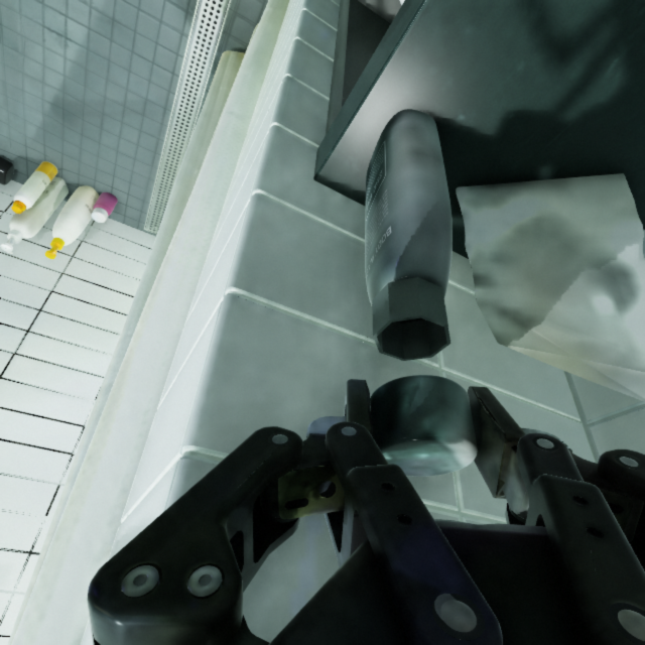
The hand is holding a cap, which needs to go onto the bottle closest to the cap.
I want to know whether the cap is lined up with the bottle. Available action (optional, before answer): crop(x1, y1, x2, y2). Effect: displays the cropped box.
crop(310, 250, 520, 460)
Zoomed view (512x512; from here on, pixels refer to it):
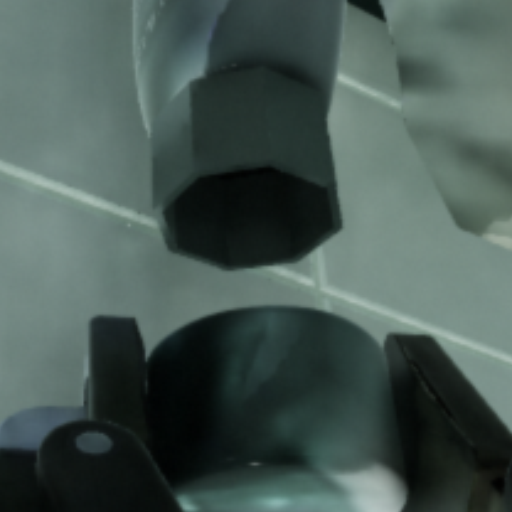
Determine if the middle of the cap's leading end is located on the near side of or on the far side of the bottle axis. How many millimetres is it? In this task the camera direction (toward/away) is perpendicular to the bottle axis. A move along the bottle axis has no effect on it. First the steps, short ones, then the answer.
Leading end at (261, 361), bottle at (249, 219)
Gap along the axis ≈ 24.5 mm
Pushed straight on, it lands at (249, 228)
Its miss has a component of 8.7 px to the far side
Scale that way ≈ 3.46 px/mm
Offset = 8.7 / 3.46 = 2.5 mm
So: Far side, 2.5 mm
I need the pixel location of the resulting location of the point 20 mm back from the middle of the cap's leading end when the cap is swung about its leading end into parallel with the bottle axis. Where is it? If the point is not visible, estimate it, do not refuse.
(272, 489)
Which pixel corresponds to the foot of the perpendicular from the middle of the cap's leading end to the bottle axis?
(261, 353)
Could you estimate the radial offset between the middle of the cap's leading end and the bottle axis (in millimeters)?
2.5 mm
